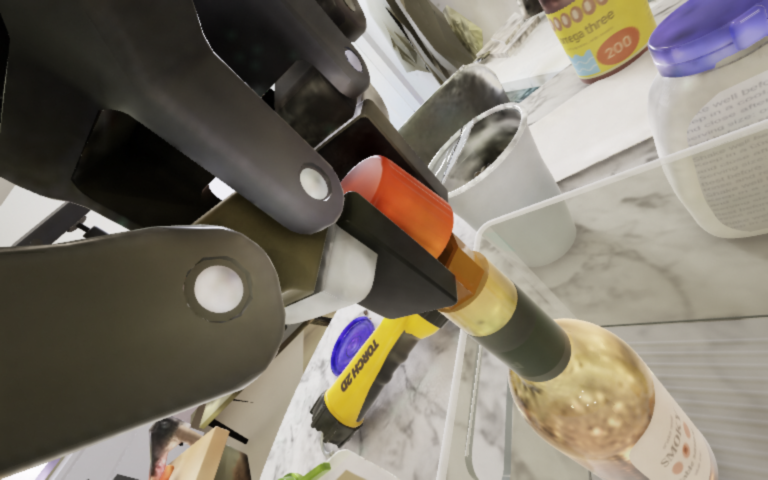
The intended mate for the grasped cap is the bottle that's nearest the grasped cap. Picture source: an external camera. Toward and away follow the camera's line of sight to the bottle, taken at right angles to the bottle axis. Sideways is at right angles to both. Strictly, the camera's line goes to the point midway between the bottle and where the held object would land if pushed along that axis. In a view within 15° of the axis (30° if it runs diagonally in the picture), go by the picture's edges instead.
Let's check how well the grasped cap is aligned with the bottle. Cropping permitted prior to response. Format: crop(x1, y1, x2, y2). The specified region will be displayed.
crop(320, 130, 510, 320)
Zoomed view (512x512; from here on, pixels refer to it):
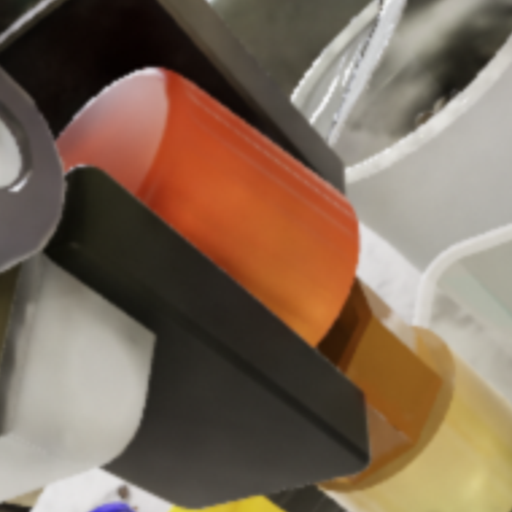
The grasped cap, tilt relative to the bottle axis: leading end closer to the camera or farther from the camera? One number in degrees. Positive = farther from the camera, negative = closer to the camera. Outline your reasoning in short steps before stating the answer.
If it were straight, the grasped cap would be seen about 61° from end-on
It's seen about 53° from end-on
Its rear end leans 61 - 53 = 8° closer to the camera, so its leading end points farther from the camera
=> +8
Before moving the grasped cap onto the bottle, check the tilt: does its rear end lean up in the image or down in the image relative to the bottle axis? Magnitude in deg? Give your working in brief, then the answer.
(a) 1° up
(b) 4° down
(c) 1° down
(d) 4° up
Leading end at (261, 288)
20 mm back along its center line: (107, 172)
If it were straight, that would be at (108, 153)
The difference has a component of 15.9 px down in the image
At about 11.83 px/mm, that's 15.9 / 11.83 = 1.3 mm
Its rear end leans asin(1.3 / 20) = 4° that way, so its leading end points up in the image
=> b
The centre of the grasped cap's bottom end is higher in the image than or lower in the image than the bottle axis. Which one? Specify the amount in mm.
higher, 2.1 mm
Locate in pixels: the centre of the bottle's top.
(294, 346)
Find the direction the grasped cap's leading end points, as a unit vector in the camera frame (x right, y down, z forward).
[0.70, 0.48, 0.53]
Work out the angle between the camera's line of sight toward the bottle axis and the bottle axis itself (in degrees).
57°
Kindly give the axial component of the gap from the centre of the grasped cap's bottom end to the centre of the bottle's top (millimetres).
7.4 mm
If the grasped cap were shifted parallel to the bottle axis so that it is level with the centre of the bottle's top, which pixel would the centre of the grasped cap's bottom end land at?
(309, 331)
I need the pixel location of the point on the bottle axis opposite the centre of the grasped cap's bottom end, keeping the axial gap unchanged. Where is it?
(245, 304)
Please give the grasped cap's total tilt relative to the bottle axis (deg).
9°
